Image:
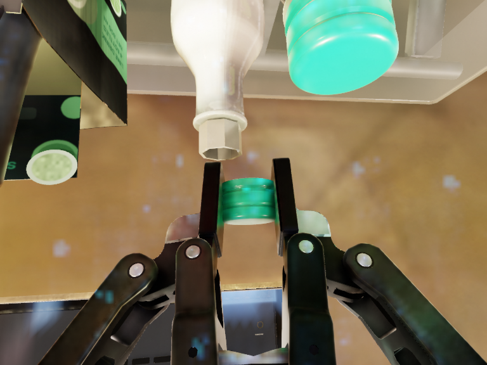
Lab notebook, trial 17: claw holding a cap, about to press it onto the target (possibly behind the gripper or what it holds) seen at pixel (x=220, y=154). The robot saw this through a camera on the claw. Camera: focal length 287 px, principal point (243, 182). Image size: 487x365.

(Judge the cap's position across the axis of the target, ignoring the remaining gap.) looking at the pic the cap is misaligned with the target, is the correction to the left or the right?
to the left
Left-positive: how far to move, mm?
12.1 mm
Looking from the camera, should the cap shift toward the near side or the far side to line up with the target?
Far side
